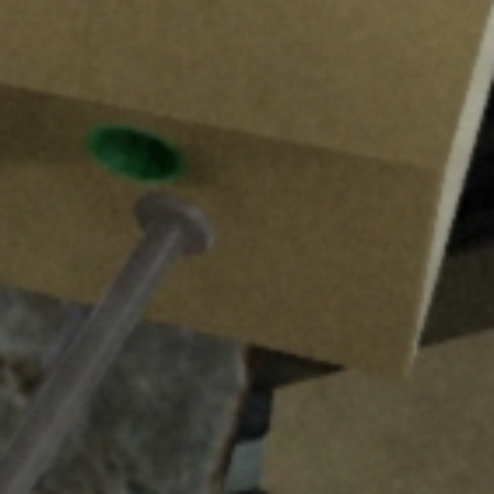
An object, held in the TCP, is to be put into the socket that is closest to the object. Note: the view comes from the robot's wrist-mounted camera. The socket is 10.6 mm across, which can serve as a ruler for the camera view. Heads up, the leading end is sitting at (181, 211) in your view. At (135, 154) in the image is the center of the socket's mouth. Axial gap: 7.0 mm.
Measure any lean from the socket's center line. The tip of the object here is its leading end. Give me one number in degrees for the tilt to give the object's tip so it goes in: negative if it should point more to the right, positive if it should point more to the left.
+12°
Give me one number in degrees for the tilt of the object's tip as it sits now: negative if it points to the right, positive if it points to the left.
-12°
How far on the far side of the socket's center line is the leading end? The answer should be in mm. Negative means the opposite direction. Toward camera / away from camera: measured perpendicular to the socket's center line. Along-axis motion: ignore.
-3.4
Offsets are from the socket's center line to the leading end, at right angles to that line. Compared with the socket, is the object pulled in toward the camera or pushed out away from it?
Pulled in
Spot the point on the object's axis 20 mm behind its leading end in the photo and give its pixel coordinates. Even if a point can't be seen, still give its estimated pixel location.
(94, 349)
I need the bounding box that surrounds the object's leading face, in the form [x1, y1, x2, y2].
[144, 184, 218, 238]
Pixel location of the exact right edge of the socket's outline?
(178, 168)
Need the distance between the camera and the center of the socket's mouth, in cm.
19.5 cm
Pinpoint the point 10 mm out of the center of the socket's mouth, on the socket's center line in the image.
(109, 226)
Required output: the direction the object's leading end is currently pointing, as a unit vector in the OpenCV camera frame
[0.53, -0.79, 0.31]
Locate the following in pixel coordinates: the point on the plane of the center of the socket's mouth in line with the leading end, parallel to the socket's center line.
(199, 160)
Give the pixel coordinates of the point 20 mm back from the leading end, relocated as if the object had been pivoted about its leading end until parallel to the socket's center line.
(127, 366)
